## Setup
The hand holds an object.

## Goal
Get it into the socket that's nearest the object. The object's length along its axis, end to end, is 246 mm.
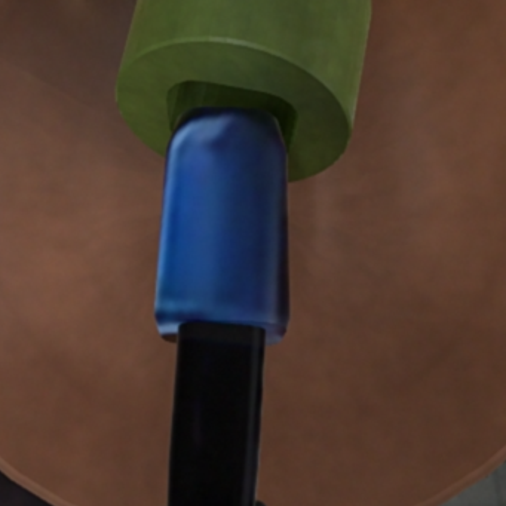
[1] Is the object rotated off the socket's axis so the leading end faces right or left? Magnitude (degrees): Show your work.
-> Leading end at [226, 127]
50 mm back along its center line: [220, 369]
If it were straight, that would be at [176, 363]
The difference has a component of 44.4 px right
At about 5.32 px/mm, that's 44.4 / 5.32 = 8.3 mm
Its tail end leans asin(8.3 / 50) = 10° that way, so its leading end points left
So: left, 10°
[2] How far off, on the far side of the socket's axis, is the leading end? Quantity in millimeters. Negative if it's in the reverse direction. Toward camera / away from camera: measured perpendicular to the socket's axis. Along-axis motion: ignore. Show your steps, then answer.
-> Leading end at [226, 127], socket at [231, 125]
Gap along the axis ≈ 4.7 mm
Pushed straight in, it lands at [231, 107]
Its miss has a component of 18.0 px towards the camera
Scale that way ≈ 2.74 px/mm
Offset = 18.0 / 2.74 = 6.6 mm
So: -6.6
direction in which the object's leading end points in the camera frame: [0.03, -0.98, 0.19]
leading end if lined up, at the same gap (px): [227, 145]
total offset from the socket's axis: 6.6 mm
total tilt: 10°
